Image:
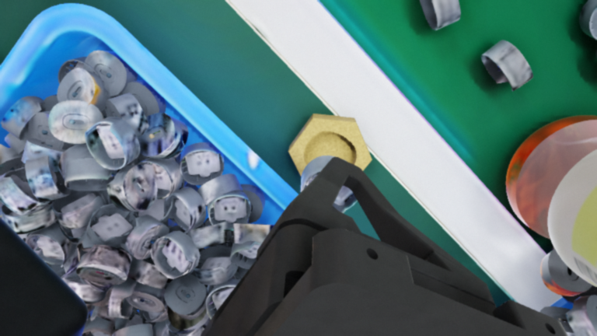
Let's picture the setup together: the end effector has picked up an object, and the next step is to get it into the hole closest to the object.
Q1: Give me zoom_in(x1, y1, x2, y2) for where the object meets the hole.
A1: zoom_in(190, 70, 380, 260)
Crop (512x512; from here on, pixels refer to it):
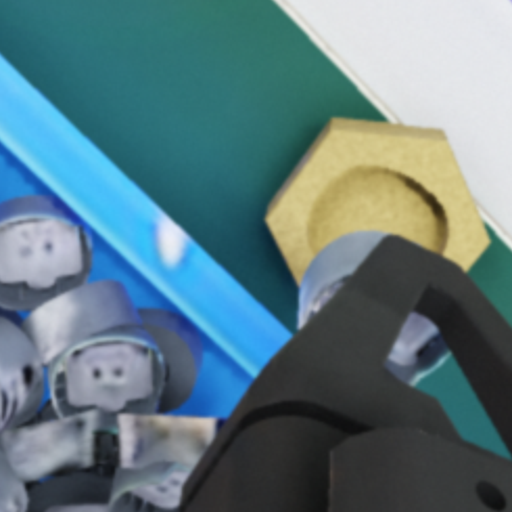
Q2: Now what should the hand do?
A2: Tilt the object's tail end 11.8° to the near side, pivoting on its leading end. Move the object 9 mm to the far side. Then push it straight in.
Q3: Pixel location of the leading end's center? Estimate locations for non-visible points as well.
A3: [378, 296]
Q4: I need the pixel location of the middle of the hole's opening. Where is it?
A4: [377, 232]
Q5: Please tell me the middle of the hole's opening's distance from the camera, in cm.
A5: 24.8 cm
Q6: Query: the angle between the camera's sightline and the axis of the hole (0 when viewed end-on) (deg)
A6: 18.8°
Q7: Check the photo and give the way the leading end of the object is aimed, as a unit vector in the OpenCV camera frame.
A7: [0.03, -0.53, 0.85]
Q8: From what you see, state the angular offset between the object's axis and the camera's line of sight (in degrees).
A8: 34.0°
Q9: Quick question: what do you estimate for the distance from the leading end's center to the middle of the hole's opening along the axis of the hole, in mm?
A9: 62 mm
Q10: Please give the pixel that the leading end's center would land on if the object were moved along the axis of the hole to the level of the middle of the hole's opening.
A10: [374, 194]
